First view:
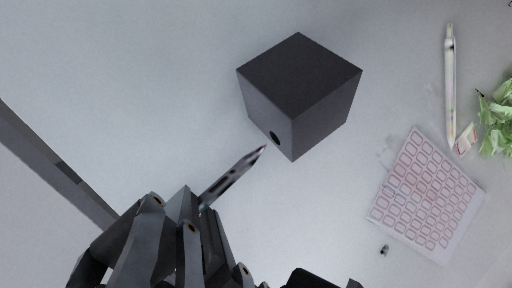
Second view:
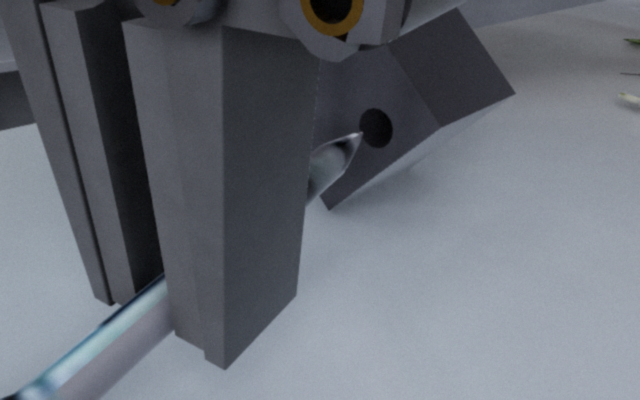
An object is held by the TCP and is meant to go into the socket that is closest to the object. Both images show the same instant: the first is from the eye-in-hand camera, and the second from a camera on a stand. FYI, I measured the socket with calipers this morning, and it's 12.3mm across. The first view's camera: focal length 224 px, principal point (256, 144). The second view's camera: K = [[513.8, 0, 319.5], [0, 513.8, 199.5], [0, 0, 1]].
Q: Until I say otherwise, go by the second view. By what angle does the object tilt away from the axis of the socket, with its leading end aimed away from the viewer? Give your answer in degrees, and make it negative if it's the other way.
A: 4
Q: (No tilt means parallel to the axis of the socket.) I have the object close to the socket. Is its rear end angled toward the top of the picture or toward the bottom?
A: Bottom
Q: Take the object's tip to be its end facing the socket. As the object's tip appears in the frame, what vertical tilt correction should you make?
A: Tip tilted down
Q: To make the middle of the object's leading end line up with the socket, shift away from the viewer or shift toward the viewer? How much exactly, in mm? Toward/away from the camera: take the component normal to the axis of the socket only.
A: 0 mm
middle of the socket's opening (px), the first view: (274, 138)
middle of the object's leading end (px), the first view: (267, 144)
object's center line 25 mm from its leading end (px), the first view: (240, 167)
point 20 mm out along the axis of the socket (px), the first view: (252, 154)
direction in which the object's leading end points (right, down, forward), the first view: [0.75, -0.67, 0.03]
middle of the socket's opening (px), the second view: (375, 128)
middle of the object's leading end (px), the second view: (362, 133)
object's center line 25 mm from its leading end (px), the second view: (317, 171)
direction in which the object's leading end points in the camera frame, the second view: [0.52, -0.49, 0.70]
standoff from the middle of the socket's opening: 7 mm
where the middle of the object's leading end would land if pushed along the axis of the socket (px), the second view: (376, 127)
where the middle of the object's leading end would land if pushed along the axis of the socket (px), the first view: (275, 138)
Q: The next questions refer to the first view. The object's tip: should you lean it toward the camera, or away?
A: away
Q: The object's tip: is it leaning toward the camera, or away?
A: toward
